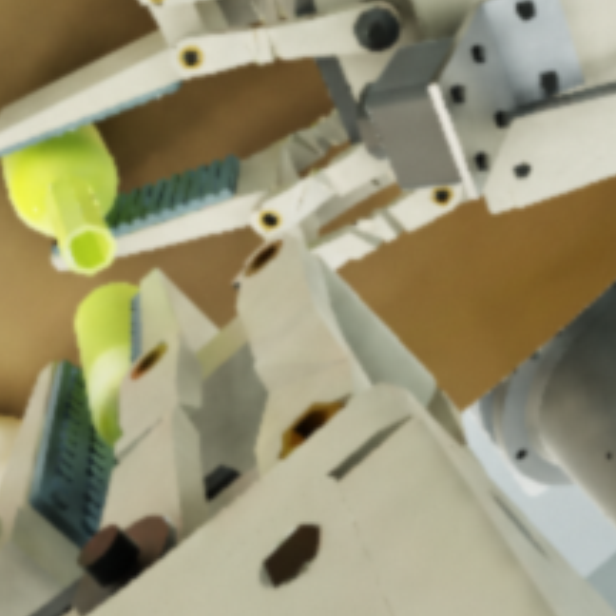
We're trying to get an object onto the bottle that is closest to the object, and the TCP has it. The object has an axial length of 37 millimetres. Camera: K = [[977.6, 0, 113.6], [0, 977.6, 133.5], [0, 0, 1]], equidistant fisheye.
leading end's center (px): [116, 319]
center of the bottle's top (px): [89, 250]
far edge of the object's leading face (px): [130, 353]
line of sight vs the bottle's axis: 27°
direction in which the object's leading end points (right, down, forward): [-0.12, -0.26, 0.96]
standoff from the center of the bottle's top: 33.3 mm
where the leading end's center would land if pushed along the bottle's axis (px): [89, 248]
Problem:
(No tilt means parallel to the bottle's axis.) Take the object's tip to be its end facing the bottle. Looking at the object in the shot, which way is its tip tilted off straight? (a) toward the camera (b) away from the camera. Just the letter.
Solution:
b
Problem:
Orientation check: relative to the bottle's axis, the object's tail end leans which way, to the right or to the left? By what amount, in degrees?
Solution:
2° left
